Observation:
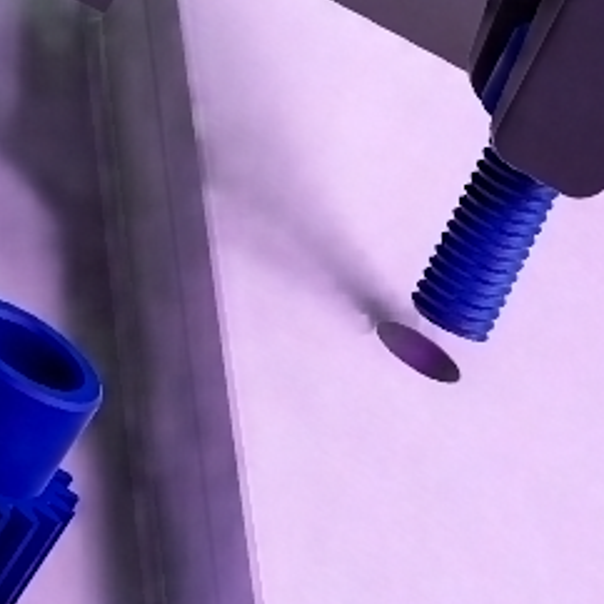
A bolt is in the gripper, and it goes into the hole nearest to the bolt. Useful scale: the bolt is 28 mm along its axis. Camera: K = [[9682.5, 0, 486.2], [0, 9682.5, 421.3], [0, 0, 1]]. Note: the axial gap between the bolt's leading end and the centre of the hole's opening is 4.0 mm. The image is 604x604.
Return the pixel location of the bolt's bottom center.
(448, 319)
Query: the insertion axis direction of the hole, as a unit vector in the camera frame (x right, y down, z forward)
[-0.53, 0.77, 0.35]
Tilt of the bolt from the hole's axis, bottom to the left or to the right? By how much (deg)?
6.8° right
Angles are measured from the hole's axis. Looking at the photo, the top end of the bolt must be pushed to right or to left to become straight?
right
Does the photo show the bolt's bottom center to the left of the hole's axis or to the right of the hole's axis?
right
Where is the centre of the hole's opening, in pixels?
(418, 351)
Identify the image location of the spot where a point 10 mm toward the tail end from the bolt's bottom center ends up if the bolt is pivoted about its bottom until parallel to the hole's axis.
(505, 235)
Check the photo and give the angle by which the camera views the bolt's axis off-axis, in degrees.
73.5
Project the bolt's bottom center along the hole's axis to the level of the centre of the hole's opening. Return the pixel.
(425, 353)
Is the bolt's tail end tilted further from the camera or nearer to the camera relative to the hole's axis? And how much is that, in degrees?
3.4° further
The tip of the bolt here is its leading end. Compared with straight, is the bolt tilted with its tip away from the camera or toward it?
It's tilted with its tip toward the camera.
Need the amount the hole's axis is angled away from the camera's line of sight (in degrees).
69.6
